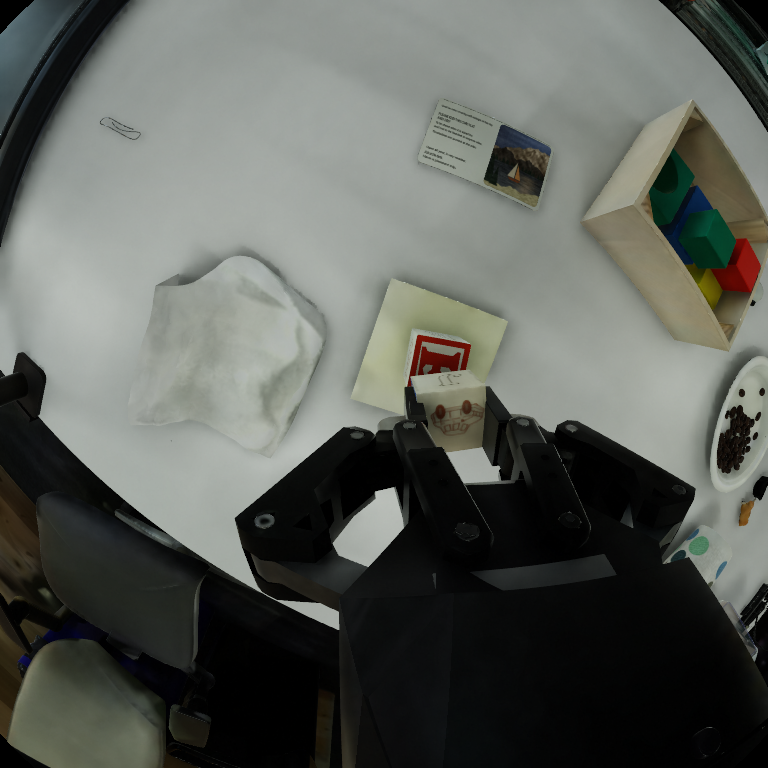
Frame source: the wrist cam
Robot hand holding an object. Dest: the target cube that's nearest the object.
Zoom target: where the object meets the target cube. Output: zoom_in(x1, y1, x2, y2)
zoom_in(330, 310, 500, 480)
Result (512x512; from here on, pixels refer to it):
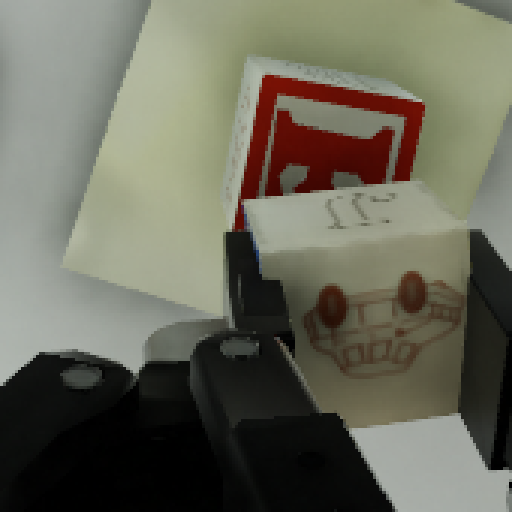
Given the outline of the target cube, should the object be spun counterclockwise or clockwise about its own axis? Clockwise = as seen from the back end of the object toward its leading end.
Clockwise
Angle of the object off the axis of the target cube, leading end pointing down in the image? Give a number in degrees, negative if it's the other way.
-1
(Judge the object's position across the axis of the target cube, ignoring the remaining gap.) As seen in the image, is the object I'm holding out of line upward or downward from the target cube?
downward
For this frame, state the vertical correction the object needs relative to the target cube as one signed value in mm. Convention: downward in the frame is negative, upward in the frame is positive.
+16.0 mm
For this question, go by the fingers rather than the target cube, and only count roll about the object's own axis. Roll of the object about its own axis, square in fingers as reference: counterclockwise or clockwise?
Counterclockwise
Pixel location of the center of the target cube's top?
(329, 170)
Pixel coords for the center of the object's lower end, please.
(338, 271)
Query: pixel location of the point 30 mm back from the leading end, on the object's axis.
(371, 332)
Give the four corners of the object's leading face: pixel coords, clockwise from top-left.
(241, 199), (418, 177), (427, 339), (259, 361)
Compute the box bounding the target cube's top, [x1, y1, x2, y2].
[229, 70, 427, 265]
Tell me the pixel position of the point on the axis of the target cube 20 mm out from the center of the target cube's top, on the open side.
(351, 194)
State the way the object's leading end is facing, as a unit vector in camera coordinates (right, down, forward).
[-0.01, -0.25, 0.97]
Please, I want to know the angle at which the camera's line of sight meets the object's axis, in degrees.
20 deg
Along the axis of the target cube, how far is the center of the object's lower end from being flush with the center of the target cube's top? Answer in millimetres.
Hard to tell when looking along the axis: roughly 5 to 24 mm. A look from the side would settle it.
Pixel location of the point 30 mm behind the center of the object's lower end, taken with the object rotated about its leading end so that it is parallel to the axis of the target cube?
(375, 328)
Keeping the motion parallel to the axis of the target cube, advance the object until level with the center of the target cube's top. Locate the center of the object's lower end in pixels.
(330, 260)
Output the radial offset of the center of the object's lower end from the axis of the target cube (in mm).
16.1 mm
